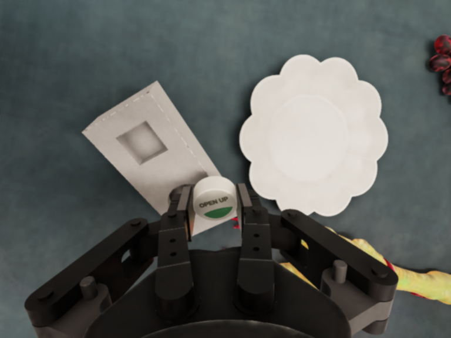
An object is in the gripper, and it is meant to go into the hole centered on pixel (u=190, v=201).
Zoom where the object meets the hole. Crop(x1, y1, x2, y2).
crop(110, 90, 290, 270)
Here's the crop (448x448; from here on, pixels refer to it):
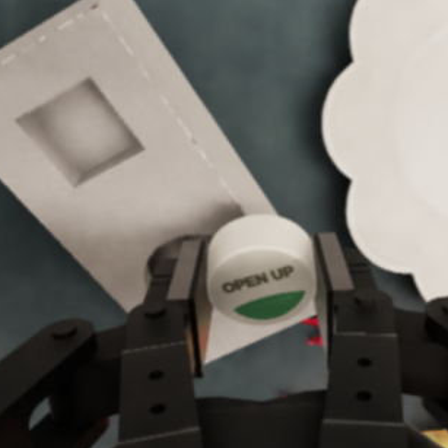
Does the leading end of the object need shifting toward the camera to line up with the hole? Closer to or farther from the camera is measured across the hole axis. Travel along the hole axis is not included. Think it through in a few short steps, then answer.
Leading end at [261, 256], hole at [199, 278]
Gap along the axis ≈ 18.0 mm
Pushed straight in, it lands at [259, 221]
Its miss has a component of 58.0 px toward the camera
Scale that way ≈ 2.43 px/mm
Offset = 58.0 / 2.43 = 23.9 mm
So: no
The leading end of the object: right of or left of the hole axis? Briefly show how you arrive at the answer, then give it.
Leading end at [261, 256], hole at [199, 278]
Gap along the axis ≈ 18.0 mm
Pushed straight in, it lands at [259, 221]
Its miss has a component of 58.3 px right
Scale that way ≈ 3.05 px/mm
Offset = 58.3 / 3.05 = 19.1 mm
So: right
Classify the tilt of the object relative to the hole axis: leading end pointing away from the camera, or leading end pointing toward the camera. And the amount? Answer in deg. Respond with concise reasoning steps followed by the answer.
Leading end at [261, 256]
10 mm back along its center line: [261, 279]
If it were straight, that would be at [262, 277]
The difference has a component of 1.9 px away from the camera
At about 2.75 px/mm, that's 1.9 / 2.75 = 0.7 mm
Its back end leans asin(0.7 / 10) = 4° that way, so its leading end points toward the camera
So: toward, 4 degrees
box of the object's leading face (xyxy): [207, 213, 314, 294]
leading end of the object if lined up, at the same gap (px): [196, 315]
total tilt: 4 degrees
